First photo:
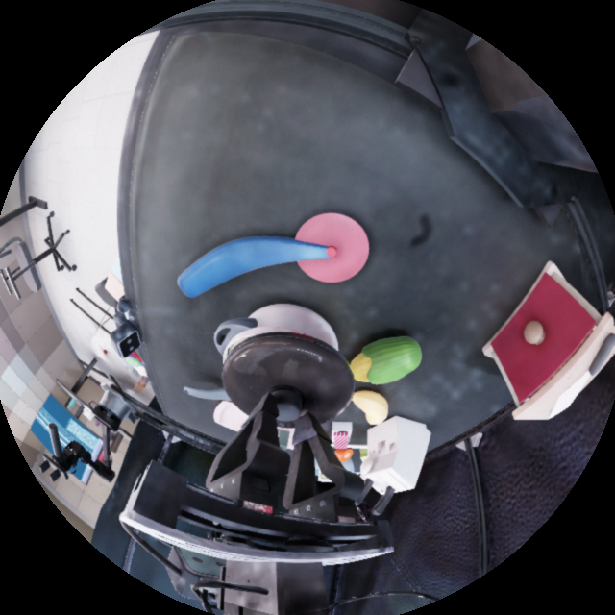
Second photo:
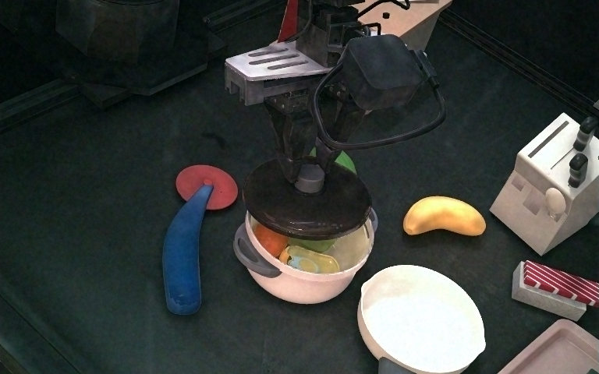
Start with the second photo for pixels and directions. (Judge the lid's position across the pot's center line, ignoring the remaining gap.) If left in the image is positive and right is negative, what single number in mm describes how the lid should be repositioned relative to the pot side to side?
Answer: -11 mm
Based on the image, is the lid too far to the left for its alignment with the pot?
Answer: Yes
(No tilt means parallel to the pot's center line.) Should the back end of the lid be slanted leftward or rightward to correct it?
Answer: It should be slanted rightward.
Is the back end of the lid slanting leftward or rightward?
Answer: It slants leftward.
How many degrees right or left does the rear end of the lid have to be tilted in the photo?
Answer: 9° right.
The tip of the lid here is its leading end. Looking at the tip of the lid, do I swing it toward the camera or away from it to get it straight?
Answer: Away
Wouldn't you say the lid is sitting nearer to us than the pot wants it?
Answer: No
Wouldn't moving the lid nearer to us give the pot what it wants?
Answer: Yes
